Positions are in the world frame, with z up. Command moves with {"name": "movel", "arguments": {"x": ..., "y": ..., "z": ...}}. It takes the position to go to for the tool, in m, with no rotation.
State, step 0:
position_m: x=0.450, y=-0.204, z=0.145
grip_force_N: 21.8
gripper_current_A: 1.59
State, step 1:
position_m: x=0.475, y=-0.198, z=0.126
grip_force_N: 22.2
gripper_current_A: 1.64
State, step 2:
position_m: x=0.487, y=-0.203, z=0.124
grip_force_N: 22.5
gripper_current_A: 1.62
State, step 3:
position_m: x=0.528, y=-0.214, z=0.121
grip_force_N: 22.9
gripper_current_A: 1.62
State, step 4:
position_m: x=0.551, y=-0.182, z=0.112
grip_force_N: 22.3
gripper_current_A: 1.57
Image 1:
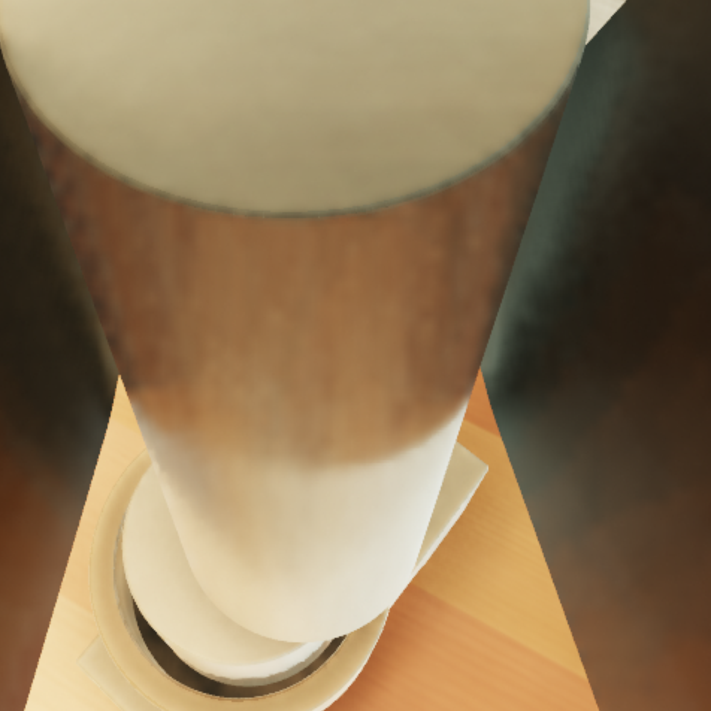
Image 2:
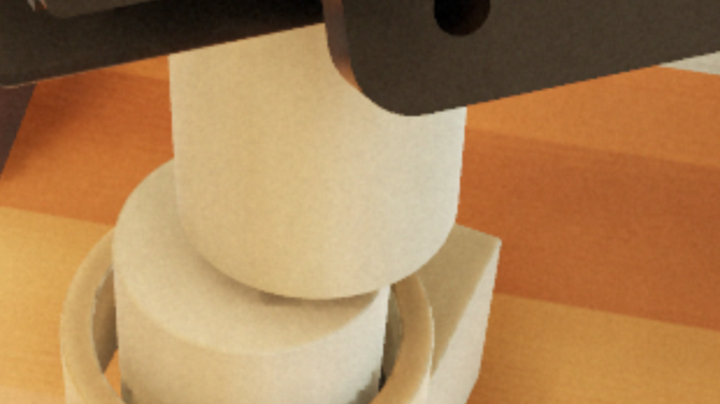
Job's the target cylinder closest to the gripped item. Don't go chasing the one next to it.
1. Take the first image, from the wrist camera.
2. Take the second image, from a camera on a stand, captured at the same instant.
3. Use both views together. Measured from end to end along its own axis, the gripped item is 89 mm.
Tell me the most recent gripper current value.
1.57 A

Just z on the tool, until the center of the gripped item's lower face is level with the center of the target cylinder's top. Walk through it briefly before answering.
Now at x=0.551, y=-0.182, z=0.112
Move by x=0.000, y=0.000, z=-0.002
x: 0.551 + 0.000 = 0.551
y: -0.182 + 0.000 = -0.182
z: 0.112 - 0.002 = 0.110
=> {"name": "movel", "arguments": {"x": 0.551, "y": -0.182, "z": 0.110}}
